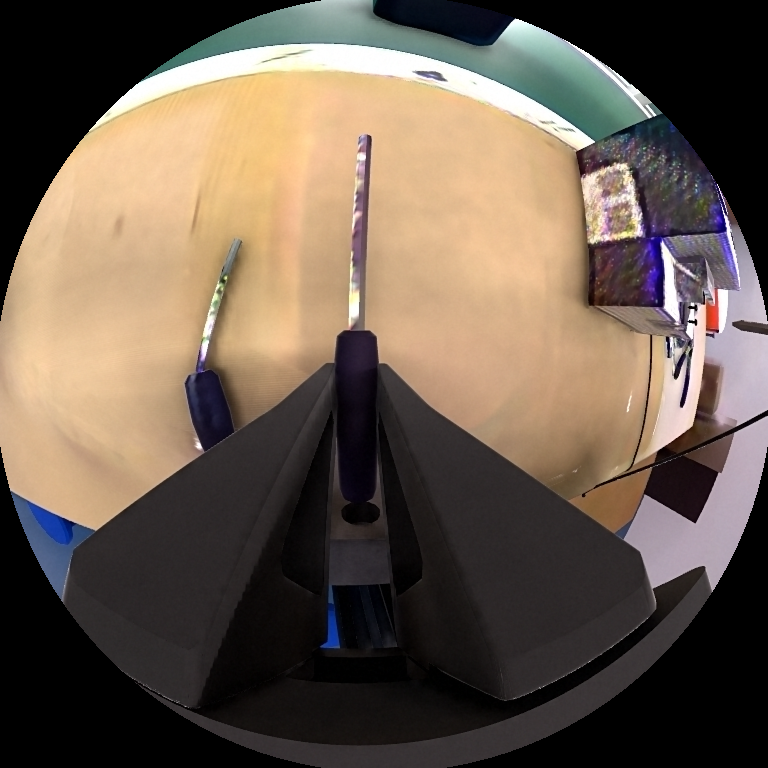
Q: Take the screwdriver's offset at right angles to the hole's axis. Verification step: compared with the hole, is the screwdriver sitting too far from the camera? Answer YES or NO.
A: NO

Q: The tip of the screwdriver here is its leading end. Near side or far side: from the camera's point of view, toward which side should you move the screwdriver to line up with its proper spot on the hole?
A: Far side

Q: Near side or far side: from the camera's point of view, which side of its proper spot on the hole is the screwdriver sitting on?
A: Near side

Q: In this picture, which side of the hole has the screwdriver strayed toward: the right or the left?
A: It has strayed toward the left.
